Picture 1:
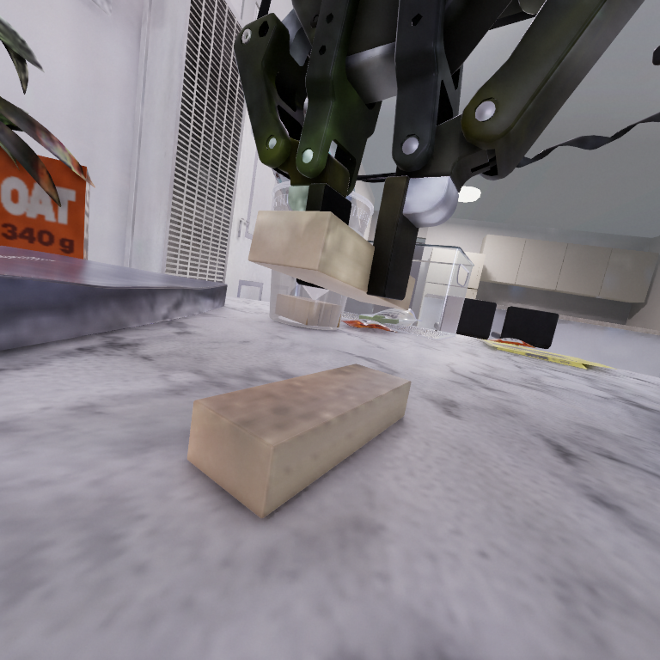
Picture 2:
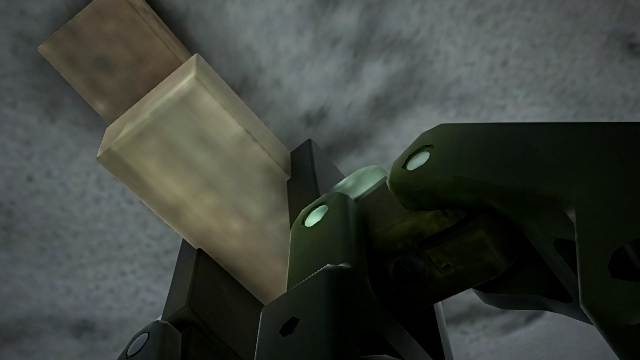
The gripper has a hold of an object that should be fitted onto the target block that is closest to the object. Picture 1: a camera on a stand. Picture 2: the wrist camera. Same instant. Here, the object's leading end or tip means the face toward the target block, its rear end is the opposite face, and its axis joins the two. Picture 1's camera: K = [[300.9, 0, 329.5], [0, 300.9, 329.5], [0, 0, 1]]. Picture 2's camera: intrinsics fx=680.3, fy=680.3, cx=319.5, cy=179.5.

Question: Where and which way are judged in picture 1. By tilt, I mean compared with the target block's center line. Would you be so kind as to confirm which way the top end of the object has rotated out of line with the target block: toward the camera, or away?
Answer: Away

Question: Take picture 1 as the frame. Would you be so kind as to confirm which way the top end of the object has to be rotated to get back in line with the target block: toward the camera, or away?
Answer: Toward

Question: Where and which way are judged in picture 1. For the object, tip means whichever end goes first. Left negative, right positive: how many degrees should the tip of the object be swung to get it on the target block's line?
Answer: 3°

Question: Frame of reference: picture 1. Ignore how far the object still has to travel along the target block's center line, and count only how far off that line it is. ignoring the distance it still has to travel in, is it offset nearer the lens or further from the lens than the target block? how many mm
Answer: further from the lens, 24.2 mm
